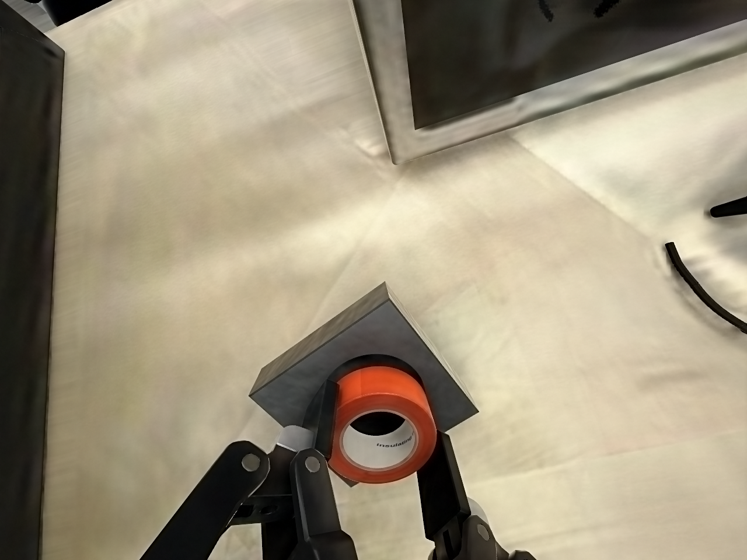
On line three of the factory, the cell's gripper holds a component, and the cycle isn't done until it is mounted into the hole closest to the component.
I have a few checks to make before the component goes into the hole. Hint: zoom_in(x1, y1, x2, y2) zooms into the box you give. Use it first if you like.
zoom_in(290, 290, 490, 490)
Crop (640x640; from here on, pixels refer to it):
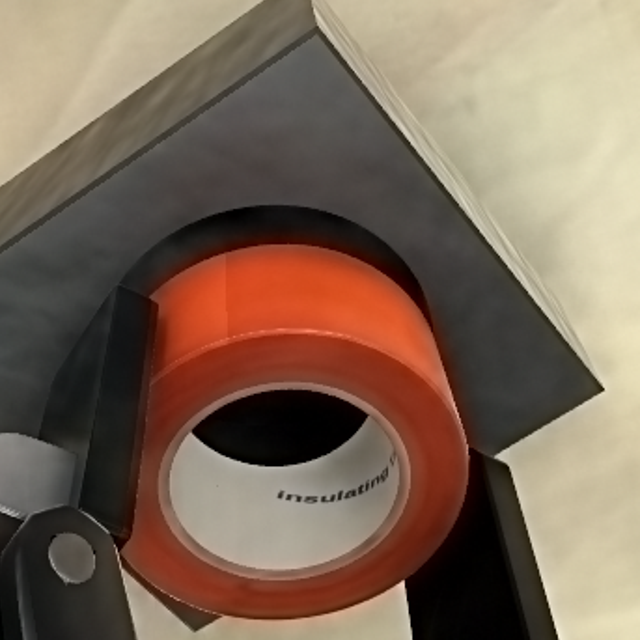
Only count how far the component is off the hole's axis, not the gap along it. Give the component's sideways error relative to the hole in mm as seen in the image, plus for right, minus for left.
+1 mm
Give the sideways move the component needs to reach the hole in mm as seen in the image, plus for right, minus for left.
-1 mm
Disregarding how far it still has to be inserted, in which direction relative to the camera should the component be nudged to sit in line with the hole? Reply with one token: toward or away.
toward
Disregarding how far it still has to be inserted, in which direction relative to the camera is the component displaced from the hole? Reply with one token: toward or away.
away
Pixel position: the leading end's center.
[276, 384]
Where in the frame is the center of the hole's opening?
[268, 350]
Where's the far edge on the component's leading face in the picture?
[286, 511]
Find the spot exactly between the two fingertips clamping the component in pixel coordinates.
[279, 399]
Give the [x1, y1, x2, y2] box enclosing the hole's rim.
[100, 206, 433, 478]
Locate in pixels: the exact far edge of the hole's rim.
[279, 479]
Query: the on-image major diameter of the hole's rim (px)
334 px
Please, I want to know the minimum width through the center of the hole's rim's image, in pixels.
272 px
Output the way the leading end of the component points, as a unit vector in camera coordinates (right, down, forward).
[-0.06, -0.32, 0.94]
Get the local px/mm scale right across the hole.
6.2
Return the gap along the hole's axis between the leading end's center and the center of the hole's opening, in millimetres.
4 mm
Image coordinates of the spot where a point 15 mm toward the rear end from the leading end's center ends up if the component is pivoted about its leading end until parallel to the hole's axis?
[282, 460]
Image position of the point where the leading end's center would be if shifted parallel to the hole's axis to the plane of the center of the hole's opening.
[274, 367]
